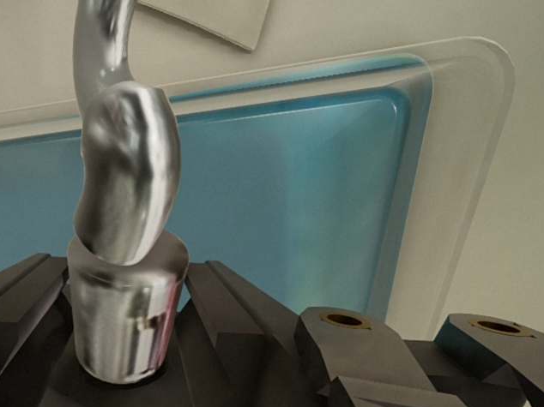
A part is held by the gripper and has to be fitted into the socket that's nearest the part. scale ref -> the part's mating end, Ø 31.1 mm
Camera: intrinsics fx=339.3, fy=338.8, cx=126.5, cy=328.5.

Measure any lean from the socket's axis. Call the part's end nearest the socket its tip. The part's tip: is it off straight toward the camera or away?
Away, by 20°.
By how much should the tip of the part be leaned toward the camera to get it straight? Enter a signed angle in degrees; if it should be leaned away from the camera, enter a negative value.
20°
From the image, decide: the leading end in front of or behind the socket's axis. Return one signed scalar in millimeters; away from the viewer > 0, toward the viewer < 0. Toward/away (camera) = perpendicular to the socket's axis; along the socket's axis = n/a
0.0
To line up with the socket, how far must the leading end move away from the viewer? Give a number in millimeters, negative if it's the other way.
0.0
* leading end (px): [120, 347]
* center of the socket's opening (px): [122, 361]
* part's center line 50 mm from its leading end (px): [132, 213]
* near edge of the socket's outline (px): [125, 390]
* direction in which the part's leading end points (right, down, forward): [-0.07, 0.69, 0.72]
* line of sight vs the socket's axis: 58°
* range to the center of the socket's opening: 12.1 cm
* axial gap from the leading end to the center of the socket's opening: 5.8 mm
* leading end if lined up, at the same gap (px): [121, 347]
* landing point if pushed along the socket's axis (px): [121, 361]
